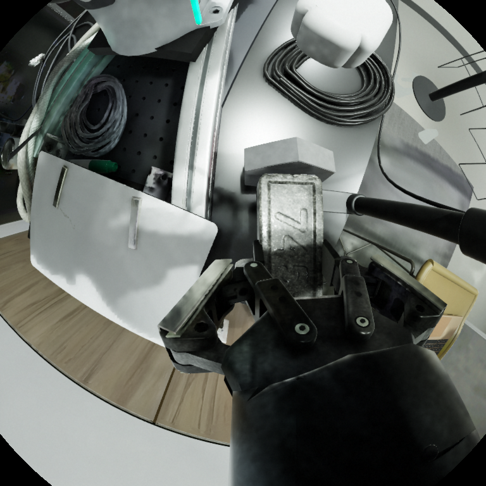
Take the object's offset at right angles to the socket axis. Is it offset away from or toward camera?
Toward
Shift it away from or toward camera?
Away
